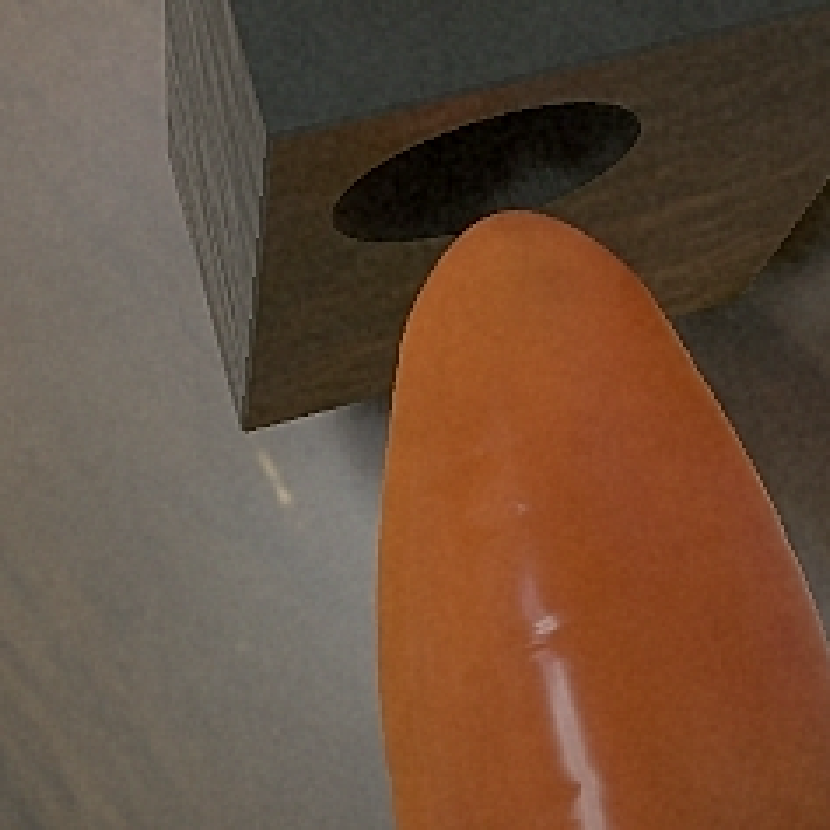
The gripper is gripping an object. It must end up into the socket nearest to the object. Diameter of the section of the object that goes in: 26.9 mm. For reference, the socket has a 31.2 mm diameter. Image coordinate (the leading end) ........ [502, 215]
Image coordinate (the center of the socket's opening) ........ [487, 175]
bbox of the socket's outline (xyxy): [330, 101, 640, 242]
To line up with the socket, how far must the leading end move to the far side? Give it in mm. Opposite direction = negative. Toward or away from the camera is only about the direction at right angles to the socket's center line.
4.8
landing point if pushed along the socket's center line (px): [484, 159]
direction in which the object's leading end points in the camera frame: [-0.20, -0.90, 0.39]
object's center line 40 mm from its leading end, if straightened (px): [643, 650]
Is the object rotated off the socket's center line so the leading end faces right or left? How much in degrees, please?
right, 5.5°
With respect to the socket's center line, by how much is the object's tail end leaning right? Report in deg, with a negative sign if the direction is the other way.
-5.5
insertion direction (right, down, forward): [-0.30, -0.88, 0.38]
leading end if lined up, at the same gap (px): [505, 230]
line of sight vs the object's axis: 72.9°
